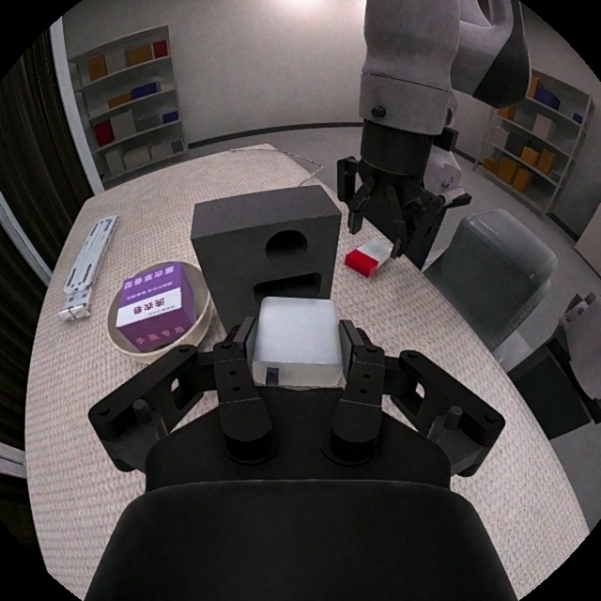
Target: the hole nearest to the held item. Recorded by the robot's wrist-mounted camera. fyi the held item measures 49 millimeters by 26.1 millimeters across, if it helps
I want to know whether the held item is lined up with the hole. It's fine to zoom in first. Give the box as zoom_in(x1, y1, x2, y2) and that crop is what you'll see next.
zoom_in(190, 210, 390, 410)
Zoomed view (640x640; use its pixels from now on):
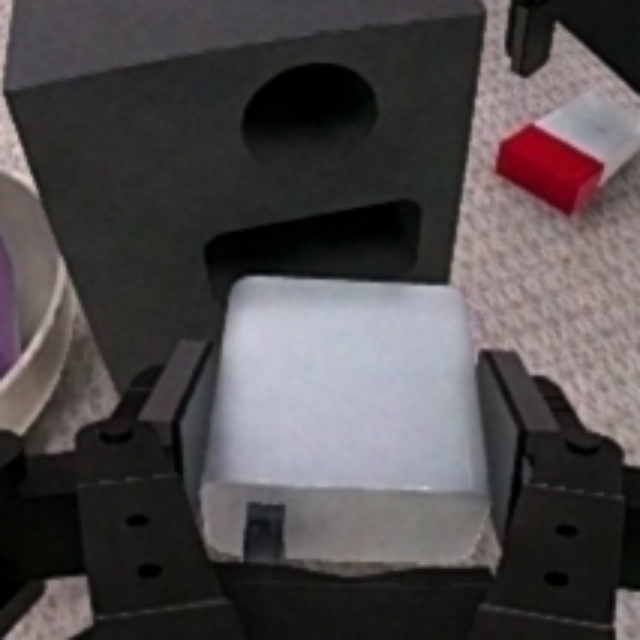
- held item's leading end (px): (346, 324)
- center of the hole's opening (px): (315, 256)
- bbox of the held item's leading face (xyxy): [229, 273, 470, 370]
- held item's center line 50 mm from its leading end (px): (343, 531)
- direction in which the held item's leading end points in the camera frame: [0.01, -0.69, 0.73]
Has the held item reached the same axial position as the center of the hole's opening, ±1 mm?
no
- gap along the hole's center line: 21 mm
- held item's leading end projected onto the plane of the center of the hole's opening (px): (323, 252)
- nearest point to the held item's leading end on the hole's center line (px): (338, 328)
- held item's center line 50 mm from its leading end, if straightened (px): (416, 539)
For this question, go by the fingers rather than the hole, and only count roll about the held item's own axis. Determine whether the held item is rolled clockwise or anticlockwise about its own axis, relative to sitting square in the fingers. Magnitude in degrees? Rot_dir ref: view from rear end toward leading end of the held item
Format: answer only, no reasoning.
clockwise, 1.8 degrees
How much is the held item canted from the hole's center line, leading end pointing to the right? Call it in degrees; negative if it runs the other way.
13.4
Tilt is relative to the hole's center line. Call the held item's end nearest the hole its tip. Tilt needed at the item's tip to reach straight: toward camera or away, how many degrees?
Toward, 10.6°
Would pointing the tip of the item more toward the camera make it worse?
No
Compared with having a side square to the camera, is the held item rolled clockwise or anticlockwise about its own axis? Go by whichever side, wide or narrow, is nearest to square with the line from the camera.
clockwise
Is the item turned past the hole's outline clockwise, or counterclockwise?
clockwise
